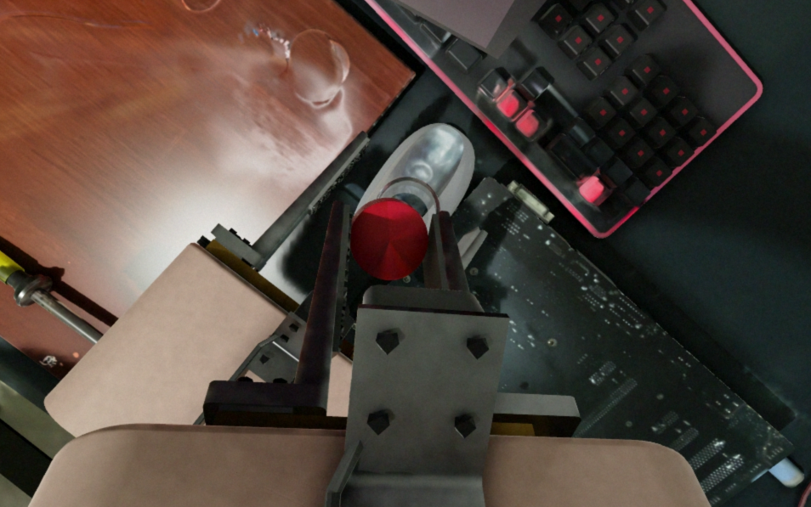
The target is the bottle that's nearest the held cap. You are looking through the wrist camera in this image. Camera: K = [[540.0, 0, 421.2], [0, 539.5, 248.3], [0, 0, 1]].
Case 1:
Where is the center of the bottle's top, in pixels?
[405, 216]
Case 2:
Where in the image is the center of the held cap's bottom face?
[386, 235]
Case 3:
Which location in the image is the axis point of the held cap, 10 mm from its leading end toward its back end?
[388, 238]
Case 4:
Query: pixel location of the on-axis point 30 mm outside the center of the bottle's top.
[400, 229]
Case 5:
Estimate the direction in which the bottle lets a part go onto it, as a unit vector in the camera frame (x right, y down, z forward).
[0.03, -0.21, 0.98]
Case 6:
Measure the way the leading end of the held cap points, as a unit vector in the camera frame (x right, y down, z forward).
[-0.12, -0.14, 0.98]
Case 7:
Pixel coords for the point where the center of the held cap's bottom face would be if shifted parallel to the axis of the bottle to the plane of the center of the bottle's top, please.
[388, 233]
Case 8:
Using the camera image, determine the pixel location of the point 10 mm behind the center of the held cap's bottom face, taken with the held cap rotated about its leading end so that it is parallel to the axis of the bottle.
[384, 240]
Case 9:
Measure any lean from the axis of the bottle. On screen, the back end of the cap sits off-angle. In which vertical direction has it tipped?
Up
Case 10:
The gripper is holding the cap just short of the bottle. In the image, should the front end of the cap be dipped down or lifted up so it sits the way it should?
up
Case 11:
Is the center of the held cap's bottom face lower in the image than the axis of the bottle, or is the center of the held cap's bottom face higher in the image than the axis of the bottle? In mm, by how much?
lower, 7.1 mm
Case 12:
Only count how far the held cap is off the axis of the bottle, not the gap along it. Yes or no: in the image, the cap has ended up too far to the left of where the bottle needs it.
Yes
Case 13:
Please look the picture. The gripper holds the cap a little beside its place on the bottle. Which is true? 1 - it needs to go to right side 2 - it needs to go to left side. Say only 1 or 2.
1
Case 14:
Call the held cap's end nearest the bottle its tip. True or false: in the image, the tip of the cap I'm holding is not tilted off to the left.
False
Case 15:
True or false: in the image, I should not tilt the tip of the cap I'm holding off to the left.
True
